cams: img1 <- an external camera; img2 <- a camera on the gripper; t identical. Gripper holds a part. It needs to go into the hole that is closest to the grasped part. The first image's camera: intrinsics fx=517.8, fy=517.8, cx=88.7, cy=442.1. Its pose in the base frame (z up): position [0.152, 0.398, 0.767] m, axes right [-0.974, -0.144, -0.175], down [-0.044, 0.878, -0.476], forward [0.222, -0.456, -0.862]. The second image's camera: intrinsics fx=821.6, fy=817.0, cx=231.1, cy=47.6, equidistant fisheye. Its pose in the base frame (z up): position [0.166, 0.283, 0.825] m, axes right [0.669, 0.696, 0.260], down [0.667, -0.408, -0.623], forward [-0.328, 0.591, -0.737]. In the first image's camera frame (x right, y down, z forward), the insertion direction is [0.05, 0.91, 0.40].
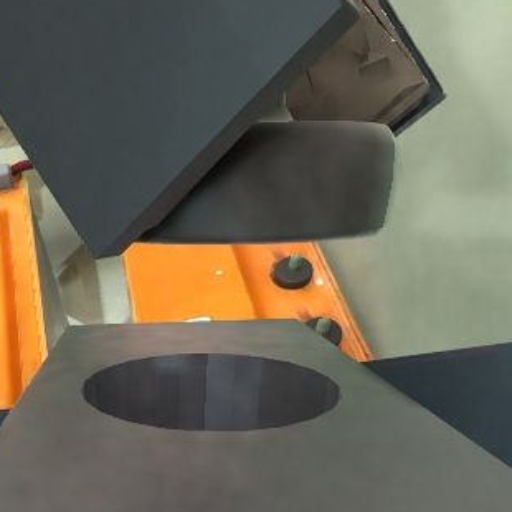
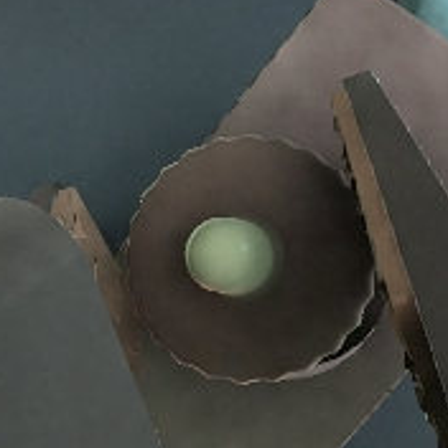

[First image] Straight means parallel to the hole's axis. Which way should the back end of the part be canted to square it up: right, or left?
It should be canted left.
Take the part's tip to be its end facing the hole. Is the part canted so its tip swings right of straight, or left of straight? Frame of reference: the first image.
Left
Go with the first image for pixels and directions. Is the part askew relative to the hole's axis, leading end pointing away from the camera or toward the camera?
away
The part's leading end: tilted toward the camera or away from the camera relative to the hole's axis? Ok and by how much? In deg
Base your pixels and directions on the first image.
away, 2 deg
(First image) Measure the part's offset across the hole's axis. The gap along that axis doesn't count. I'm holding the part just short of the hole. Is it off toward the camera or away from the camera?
It's off toward the camera.
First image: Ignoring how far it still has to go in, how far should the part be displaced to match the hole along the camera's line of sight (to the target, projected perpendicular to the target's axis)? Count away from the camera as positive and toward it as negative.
+1.7 mm
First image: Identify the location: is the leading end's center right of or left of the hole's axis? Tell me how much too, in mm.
right, 2.3 mm
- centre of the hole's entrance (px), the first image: (204, 384)
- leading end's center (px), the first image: (229, 232)
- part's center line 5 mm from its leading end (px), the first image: (232, 189)
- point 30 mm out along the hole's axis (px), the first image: (214, 153)
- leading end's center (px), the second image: (256, 260)
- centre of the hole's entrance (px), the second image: (281, 275)
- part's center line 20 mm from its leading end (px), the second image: (225, 255)
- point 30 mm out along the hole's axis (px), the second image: (246, 281)
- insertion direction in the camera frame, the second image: [0.22, 0.24, 0.94]
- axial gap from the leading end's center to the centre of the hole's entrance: 20.8 mm
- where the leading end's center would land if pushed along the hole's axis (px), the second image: (279, 258)
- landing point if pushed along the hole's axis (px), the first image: (220, 387)
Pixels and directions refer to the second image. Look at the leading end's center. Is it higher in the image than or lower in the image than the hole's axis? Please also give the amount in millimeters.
higher, 2.8 mm
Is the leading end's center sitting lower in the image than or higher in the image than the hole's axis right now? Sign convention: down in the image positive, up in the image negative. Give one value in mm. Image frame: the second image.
-2.8
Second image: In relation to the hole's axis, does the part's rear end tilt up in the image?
yes
